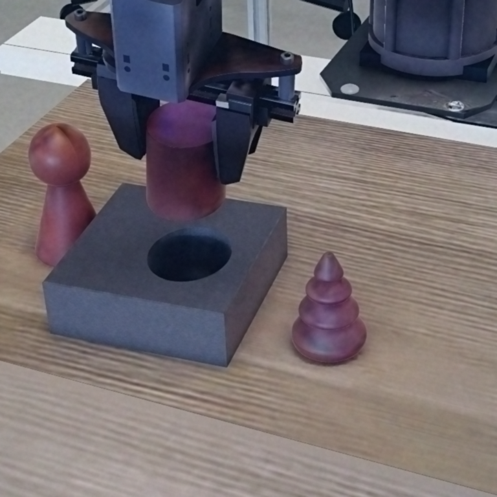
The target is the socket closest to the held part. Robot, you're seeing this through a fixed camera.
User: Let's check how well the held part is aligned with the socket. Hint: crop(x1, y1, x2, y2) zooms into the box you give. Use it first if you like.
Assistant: crop(100, 50, 370, 320)
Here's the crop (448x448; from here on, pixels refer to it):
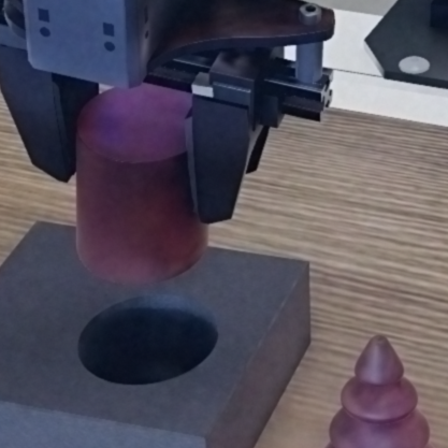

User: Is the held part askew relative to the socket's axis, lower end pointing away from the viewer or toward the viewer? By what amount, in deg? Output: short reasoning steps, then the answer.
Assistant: Lower end at (143,242)
30 mm back along its center line: (145,150)
If it were straight, that would be at (135,147)
The difference has a component of 3.3 px toward the viewer
At about 1.81 px/mm, that's 3.3 / 1.81 = 1.8 mm
Its tail end leans asin(1.8 / 30) = 3° that way, so its lower end points away from the viewer
Final answer: away, 3°

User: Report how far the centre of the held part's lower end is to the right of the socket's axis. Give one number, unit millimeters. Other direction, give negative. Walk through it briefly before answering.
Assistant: Lower end at (143,242), socket at (148,338)
Gap along the axis ≈ 35.4 mm
Pushed straight in, it lands at (150,347)
Its miss has a component of 1.8 px to the right
Scale that way ≈ 3.49 px/mm
Offset = 1.8 / 3.49 = 0.5 mm
Final answer: 0.5

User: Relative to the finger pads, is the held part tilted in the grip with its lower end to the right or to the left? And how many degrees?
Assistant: 0°

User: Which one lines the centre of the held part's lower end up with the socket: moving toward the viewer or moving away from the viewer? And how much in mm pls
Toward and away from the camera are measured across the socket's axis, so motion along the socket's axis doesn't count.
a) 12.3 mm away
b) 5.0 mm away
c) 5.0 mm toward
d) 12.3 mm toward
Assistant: b

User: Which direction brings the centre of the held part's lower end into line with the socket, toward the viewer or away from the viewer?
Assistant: away
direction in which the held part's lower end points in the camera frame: [-0.05, 0.79, 0.60]
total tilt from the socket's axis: 6°
